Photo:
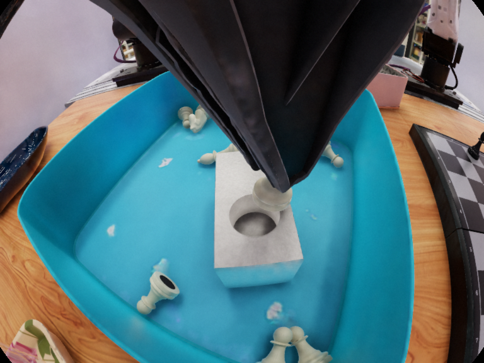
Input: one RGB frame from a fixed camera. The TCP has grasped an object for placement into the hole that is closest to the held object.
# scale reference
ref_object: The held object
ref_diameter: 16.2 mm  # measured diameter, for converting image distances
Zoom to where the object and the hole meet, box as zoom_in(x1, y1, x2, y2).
zoom_in(170, 130, 310, 270)
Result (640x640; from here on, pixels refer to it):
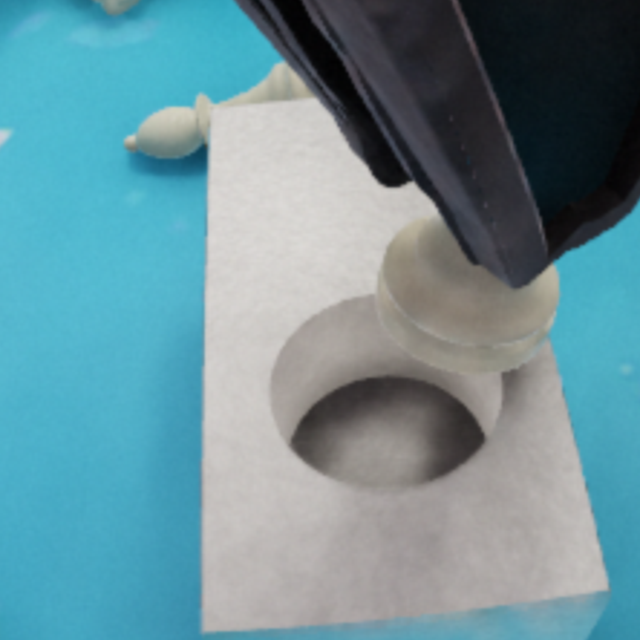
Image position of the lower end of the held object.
x=463, y=307
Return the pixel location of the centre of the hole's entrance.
x=385, y=384
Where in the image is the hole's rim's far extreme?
x=390, y=293
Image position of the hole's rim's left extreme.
x=269, y=380
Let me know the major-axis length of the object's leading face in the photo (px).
178
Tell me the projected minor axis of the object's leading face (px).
126
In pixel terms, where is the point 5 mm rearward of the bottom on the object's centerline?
x=474, y=268
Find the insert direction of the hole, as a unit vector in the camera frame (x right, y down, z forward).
[0.07, 0.67, 0.74]
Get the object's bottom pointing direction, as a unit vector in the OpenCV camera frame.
[-0.09, 0.73, 0.67]
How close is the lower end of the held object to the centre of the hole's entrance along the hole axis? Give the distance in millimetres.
4.1 mm
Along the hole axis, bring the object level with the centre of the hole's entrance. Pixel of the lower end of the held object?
x=461, y=334
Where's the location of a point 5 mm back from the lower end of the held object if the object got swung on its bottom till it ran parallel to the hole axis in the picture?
x=465, y=272
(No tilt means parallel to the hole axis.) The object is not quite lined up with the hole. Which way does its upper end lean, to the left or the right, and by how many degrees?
To the right, 9°
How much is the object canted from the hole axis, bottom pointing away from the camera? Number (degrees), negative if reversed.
-6
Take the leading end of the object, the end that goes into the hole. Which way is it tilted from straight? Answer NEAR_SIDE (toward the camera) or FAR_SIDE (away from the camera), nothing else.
NEAR_SIDE
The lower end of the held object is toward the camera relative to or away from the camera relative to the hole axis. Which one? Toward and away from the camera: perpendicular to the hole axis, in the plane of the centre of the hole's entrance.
away
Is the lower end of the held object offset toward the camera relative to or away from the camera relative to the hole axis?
away
